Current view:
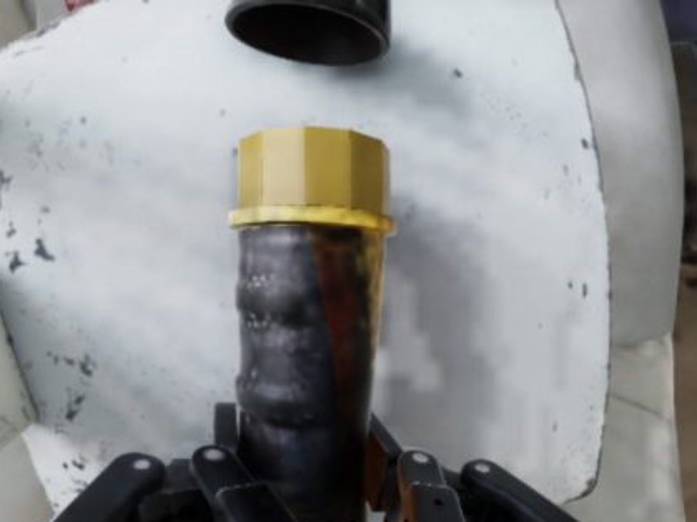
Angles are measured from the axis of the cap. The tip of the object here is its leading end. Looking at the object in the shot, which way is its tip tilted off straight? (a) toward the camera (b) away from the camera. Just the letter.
b

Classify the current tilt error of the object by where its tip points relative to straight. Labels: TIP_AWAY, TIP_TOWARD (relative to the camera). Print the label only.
TIP_AWAY

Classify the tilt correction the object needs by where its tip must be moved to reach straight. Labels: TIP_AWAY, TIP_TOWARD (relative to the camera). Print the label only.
TIP_TOWARD

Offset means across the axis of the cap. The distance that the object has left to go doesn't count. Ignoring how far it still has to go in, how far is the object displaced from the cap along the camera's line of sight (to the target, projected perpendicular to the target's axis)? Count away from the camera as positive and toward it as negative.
-2.7 mm

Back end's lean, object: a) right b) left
a

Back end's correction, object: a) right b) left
b

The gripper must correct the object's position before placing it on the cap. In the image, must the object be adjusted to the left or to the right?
To the left

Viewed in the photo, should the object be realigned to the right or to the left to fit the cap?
Left

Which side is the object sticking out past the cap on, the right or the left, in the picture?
right
